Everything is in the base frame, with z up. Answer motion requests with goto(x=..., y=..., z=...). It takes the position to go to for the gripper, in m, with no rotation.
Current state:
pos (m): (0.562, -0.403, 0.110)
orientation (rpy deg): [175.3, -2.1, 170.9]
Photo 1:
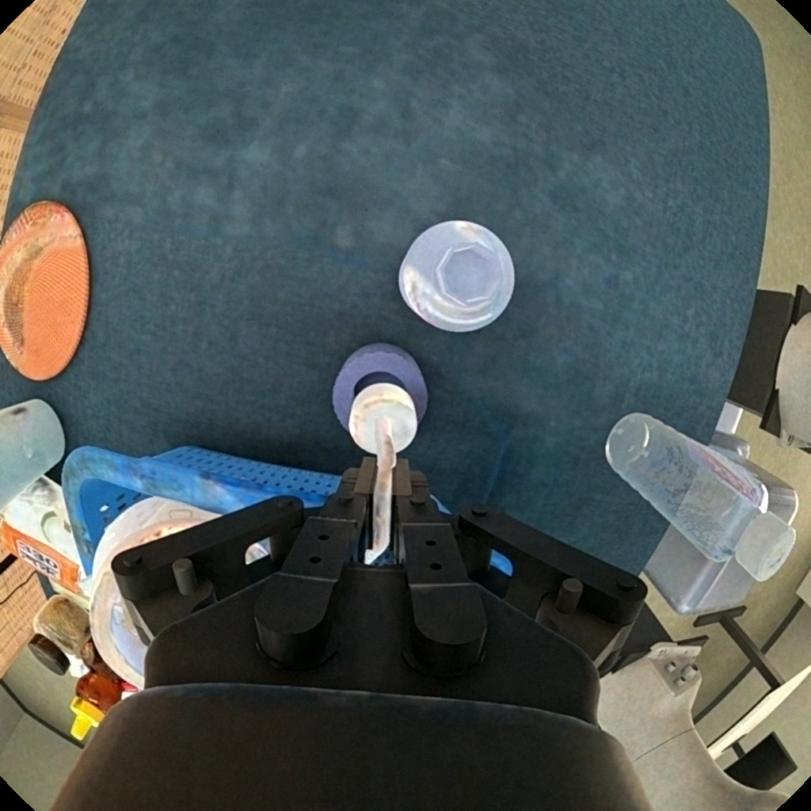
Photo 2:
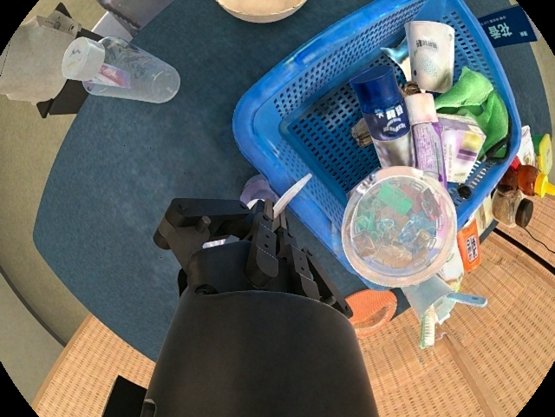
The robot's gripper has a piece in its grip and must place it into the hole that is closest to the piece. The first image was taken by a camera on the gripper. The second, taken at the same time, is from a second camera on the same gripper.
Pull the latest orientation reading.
[175.3, -2.1, 170.9]
